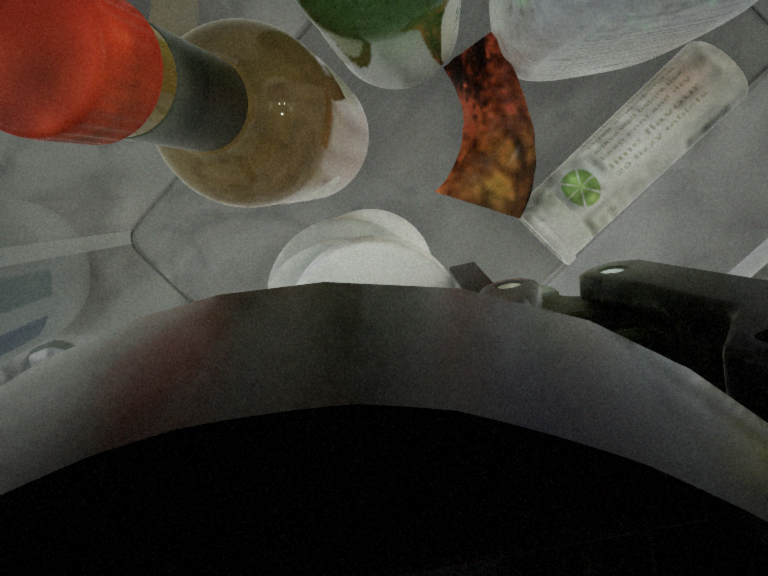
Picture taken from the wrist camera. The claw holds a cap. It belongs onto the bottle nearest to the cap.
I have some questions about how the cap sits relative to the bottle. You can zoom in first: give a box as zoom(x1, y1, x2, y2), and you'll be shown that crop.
zoom(190, 180, 540, 530)
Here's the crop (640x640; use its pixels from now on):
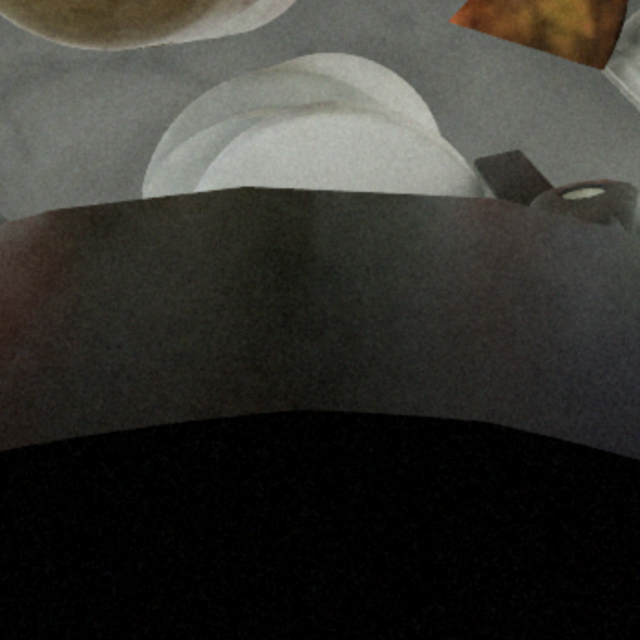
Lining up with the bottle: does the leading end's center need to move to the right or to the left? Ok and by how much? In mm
left, 12.3 mm
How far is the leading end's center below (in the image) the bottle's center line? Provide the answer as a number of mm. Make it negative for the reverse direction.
0.2
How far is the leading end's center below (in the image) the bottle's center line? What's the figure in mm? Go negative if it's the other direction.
0.2
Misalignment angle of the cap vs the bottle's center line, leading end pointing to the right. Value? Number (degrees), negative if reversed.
-6
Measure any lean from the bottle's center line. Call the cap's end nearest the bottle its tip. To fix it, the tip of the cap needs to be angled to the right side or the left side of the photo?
It needs to be angled to the right side.
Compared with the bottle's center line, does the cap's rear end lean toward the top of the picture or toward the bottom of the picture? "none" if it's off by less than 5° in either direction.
none
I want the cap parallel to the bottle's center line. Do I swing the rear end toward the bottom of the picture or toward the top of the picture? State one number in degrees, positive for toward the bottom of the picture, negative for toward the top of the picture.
-1
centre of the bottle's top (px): [262, 248]
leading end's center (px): [339, 257]
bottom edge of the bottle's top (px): [264, 377]
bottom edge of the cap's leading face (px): [340, 406]
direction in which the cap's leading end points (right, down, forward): [0.00, -0.19, 0.98]
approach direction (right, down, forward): [0.10, -0.16, 0.98]
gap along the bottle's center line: 3.8 mm
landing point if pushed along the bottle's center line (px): [342, 251]
